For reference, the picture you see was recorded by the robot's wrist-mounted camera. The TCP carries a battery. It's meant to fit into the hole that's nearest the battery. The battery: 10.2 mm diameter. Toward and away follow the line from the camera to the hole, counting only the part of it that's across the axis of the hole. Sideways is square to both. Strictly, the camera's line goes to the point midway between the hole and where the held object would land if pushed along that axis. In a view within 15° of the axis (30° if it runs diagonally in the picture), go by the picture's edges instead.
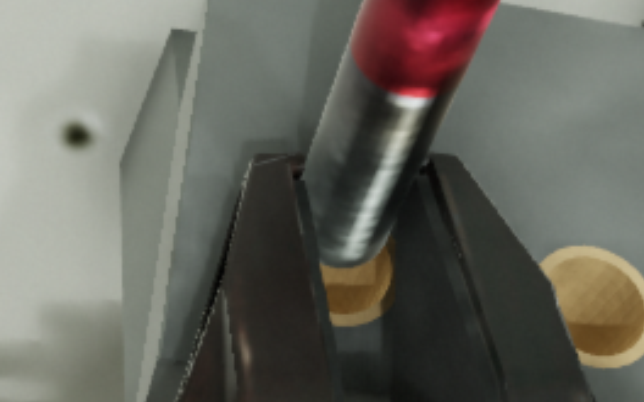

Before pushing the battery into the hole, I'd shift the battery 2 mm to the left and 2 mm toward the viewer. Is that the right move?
No. That move goes the wrong way. Tilt the battery's back end 4° toward the viewer, pivoting on its leading end. Move the battery 2 mm to the right and 2 mm toward the viewer. Then push it straight in.
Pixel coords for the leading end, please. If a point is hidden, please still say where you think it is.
[335, 228]
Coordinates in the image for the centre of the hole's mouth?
[338, 263]
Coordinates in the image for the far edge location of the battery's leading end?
[353, 192]
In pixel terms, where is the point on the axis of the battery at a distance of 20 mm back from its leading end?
[383, 112]
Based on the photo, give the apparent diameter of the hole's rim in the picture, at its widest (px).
110
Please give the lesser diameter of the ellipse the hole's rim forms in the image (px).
95
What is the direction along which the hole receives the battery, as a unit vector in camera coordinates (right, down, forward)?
[-0.14, 0.50, 0.85]
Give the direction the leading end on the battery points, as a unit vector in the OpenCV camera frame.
[-0.15, 0.57, 0.81]
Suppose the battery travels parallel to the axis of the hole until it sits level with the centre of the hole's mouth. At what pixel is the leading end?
[328, 243]
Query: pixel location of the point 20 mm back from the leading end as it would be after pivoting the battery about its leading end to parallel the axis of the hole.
[382, 127]
